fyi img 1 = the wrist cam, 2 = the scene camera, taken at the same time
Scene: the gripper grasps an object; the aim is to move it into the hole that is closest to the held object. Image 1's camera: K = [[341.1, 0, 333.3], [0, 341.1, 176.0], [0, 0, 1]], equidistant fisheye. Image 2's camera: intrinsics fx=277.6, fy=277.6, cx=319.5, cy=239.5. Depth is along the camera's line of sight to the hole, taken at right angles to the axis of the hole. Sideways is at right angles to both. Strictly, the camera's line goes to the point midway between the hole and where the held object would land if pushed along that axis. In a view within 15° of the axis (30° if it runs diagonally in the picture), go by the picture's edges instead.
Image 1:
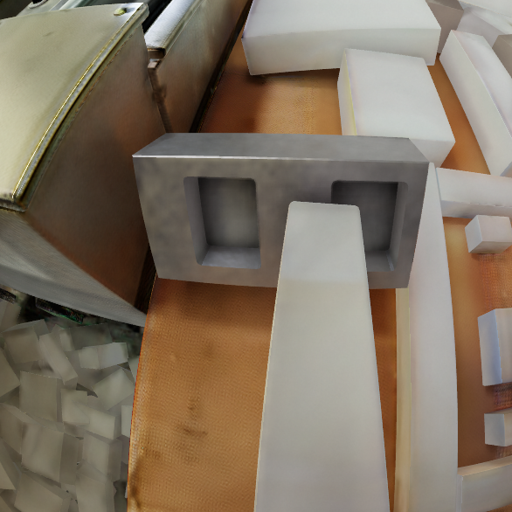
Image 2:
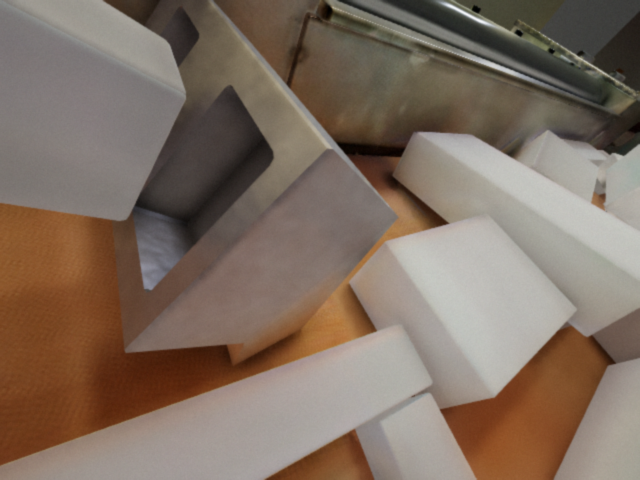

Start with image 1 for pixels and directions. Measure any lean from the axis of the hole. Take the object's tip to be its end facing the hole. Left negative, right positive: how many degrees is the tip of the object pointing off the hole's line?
2°
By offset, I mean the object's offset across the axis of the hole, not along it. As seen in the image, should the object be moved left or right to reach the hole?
Right
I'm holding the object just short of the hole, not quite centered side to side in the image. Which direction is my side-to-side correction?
Rightward.
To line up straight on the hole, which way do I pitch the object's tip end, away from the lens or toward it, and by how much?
Away from the lens, 10°
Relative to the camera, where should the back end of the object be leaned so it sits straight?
Toward the camera
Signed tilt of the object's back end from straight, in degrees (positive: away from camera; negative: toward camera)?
+10°
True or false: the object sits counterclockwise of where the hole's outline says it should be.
False.
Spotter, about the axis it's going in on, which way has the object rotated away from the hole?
Clockwise
